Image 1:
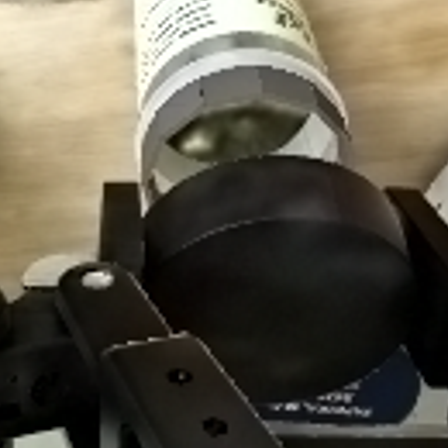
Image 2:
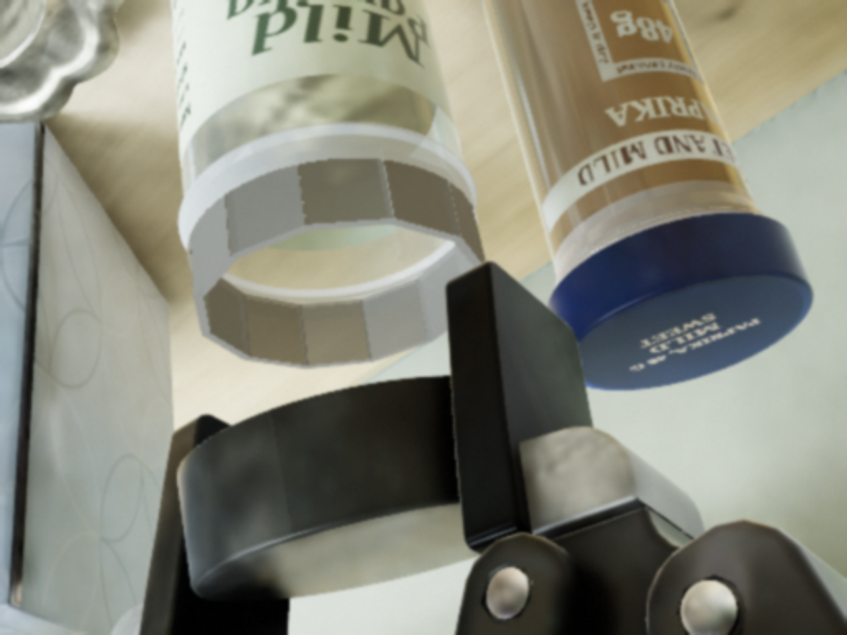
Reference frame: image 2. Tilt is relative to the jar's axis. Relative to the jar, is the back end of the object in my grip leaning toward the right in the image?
Yes

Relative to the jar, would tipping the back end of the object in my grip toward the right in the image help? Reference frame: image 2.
No

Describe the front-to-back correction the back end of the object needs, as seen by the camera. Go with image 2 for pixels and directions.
Leaning toward the camera
